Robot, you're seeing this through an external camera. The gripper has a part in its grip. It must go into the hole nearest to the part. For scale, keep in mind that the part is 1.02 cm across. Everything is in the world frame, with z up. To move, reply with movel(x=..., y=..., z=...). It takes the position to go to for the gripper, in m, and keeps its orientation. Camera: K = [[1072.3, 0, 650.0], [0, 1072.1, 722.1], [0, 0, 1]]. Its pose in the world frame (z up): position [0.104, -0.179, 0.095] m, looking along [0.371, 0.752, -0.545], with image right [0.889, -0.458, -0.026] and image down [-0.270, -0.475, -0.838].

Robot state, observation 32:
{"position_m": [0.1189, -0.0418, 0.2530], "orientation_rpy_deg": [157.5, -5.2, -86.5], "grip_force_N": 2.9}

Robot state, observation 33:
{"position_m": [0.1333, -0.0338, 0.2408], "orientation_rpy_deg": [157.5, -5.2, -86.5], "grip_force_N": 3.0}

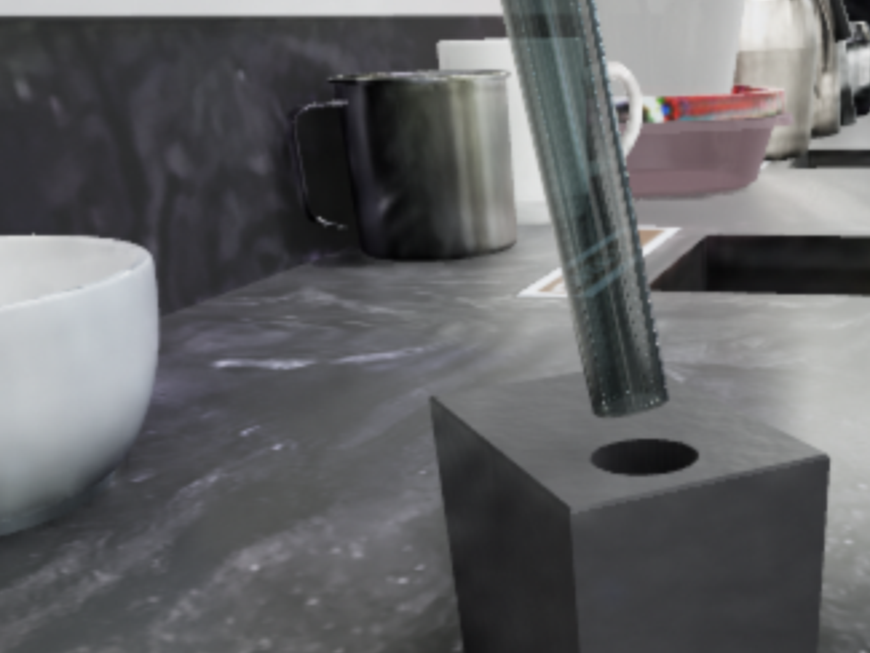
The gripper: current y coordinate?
-0.0338
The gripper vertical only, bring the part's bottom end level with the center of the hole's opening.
movel(x=0.1333, y=-0.0338, z=0.2347)
